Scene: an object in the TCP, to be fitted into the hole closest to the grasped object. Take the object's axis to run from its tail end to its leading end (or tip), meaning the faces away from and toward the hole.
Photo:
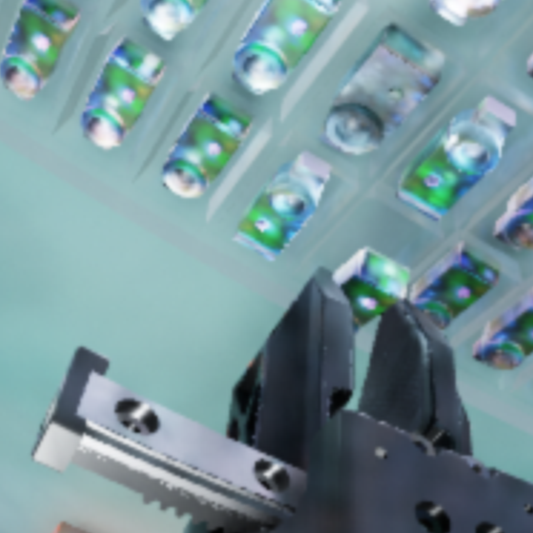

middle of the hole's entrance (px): [363, 260]
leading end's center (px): [355, 285]
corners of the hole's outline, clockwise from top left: [368, 194], [445, 239], [359, 316], [290, 278]
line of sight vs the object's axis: 58°
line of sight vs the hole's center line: 50°
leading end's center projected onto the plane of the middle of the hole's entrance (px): [365, 249]
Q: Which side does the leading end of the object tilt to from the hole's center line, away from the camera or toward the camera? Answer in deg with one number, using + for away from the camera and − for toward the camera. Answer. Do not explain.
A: -7
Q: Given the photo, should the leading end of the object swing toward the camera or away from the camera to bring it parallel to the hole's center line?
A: away
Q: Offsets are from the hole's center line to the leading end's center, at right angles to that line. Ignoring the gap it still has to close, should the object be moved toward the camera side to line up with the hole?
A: No
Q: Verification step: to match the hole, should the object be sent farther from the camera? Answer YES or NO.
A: YES
